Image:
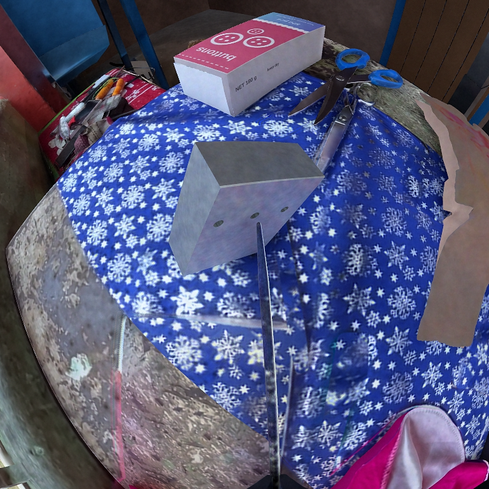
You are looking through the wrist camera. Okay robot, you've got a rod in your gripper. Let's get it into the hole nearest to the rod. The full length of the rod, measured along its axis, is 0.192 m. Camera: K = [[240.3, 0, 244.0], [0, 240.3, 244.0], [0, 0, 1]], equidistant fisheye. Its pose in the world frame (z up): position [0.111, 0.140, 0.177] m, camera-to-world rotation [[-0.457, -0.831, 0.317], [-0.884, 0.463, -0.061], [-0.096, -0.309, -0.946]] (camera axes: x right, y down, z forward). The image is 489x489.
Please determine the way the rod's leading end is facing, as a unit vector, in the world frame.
[0.91, -0.40, -0.10]
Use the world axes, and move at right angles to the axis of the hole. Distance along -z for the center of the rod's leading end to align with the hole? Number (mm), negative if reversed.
0.2
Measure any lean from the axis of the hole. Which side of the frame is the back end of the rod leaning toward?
Left
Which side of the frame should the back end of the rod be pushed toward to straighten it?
Right
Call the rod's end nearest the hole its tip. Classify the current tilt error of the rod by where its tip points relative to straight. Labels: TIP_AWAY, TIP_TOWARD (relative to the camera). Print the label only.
TIP_AWAY
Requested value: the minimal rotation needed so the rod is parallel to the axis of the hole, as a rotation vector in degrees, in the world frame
[0, -6, 24]
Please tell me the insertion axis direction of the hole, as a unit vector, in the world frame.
[1.00, 0.00, 0.00]
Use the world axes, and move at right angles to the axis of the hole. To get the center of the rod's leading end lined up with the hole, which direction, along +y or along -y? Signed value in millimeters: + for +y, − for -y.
0.0
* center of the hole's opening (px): (254, 215)
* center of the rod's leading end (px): (258, 221)
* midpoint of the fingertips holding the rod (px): (276, 485)
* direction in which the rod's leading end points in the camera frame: [-0.05, -0.91, 0.41]
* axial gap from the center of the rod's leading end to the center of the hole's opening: 4.0 mm
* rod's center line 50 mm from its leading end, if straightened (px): (310, 311)
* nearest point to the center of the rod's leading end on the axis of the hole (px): (258, 221)
